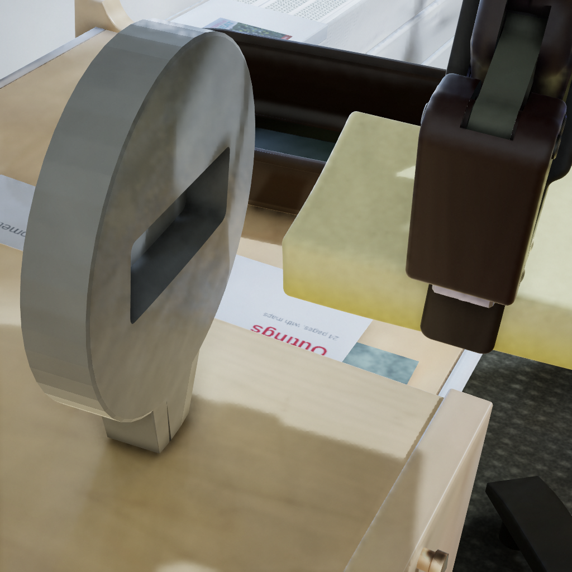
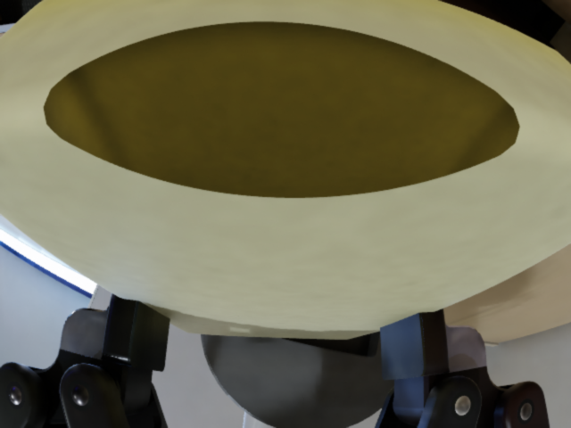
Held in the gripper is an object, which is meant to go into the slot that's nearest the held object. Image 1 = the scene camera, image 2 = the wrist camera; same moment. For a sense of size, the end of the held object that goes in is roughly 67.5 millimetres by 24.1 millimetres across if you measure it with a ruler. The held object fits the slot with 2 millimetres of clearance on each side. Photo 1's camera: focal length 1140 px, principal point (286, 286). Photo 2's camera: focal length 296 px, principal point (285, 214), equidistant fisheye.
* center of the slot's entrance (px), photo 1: (183, 231)
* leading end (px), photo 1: (316, 198)
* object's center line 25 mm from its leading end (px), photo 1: (393, 216)
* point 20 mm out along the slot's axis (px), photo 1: (244, 246)
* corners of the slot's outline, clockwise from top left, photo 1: (230, 143), (225, 218), (130, 329), (130, 245)
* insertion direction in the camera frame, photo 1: [-0.94, -0.25, 0.25]
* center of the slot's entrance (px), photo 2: (316, 319)
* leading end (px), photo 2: (268, 310)
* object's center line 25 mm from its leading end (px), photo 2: (270, 297)
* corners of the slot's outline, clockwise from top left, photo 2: (257, 278), (383, 308), (375, 358), (242, 327)
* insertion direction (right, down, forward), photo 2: [-0.08, 0.50, 0.86]
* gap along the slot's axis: 33.8 mm
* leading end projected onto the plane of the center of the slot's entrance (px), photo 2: (266, 323)
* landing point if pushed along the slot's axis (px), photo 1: (216, 173)
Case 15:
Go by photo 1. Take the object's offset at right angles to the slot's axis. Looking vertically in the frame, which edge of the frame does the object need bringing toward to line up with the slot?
The bottom edge
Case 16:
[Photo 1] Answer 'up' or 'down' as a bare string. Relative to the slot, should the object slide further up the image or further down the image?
down
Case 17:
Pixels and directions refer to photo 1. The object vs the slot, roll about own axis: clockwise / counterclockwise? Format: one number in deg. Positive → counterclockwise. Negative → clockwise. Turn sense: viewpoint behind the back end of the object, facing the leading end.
13
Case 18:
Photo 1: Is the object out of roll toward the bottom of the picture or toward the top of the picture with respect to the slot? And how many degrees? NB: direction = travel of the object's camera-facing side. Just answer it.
13° down
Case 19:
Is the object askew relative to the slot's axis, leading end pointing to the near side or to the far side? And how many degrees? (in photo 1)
1° to the far side
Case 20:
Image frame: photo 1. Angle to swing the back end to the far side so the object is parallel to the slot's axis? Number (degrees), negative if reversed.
1
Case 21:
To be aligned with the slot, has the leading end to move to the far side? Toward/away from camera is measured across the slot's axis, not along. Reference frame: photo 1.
no
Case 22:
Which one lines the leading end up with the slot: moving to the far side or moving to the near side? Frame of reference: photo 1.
near side
